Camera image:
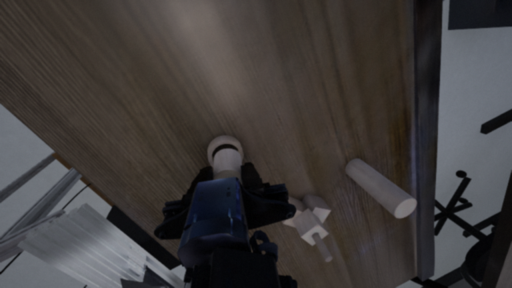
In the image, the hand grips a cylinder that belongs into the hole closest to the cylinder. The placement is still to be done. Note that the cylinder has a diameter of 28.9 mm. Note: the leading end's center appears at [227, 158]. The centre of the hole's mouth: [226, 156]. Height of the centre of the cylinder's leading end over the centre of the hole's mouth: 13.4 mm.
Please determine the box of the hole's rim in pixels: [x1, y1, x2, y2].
[211, 144, 239, 168]
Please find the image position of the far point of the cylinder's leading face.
[230, 167]
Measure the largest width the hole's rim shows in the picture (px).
28
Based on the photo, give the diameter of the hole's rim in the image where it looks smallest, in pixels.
24
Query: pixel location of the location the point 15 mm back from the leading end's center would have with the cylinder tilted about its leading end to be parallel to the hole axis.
[229, 165]
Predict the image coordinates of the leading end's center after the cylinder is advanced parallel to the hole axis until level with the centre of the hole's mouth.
[226, 152]
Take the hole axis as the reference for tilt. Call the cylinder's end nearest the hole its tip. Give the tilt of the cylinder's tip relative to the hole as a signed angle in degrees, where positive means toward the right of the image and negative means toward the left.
+8°
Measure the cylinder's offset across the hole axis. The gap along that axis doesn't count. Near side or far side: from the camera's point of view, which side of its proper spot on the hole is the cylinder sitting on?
Near side
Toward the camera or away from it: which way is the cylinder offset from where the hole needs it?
Toward
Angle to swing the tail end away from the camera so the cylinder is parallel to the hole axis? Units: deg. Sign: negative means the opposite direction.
-12
